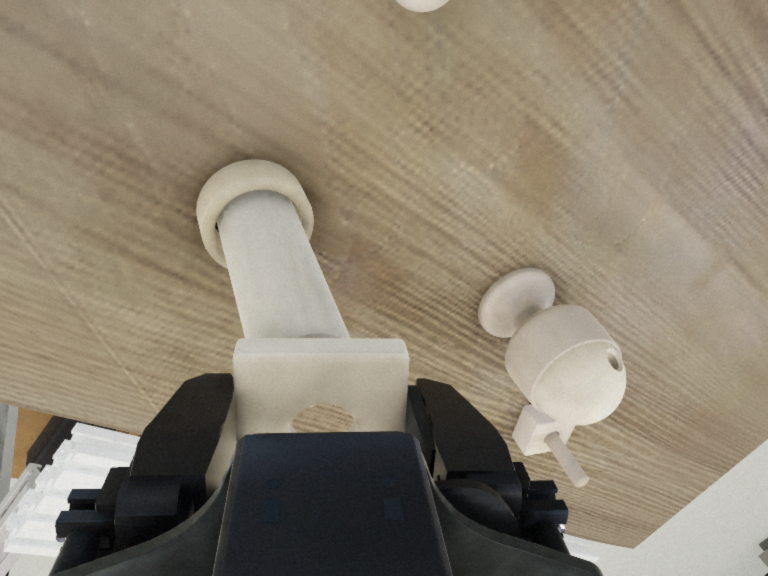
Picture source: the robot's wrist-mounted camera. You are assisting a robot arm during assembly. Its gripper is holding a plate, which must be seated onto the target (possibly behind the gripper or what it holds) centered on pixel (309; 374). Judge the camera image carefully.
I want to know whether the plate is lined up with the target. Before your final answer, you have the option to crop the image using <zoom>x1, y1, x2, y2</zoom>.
<zoom>150, 250, 440, 540</zoom>
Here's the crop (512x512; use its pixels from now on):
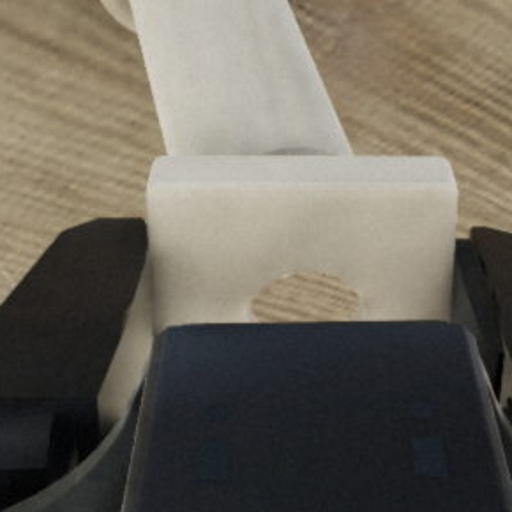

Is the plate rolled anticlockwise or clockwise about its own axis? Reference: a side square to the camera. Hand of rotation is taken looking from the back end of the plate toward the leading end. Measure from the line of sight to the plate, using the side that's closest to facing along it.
clockwise

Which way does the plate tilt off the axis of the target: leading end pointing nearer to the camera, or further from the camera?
further

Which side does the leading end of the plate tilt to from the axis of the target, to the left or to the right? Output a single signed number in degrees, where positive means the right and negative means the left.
10

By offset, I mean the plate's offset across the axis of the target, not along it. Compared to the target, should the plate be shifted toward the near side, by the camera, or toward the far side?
Toward the near side, 2.2 mm.

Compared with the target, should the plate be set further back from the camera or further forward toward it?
Further forward

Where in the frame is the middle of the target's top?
(281, 219)

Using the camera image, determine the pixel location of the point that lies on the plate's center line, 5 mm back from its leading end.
(303, 305)

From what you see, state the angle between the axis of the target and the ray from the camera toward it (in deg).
47 degrees

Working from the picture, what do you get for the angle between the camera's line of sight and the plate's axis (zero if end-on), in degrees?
33 degrees

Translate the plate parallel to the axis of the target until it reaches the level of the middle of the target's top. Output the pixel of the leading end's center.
(281, 229)
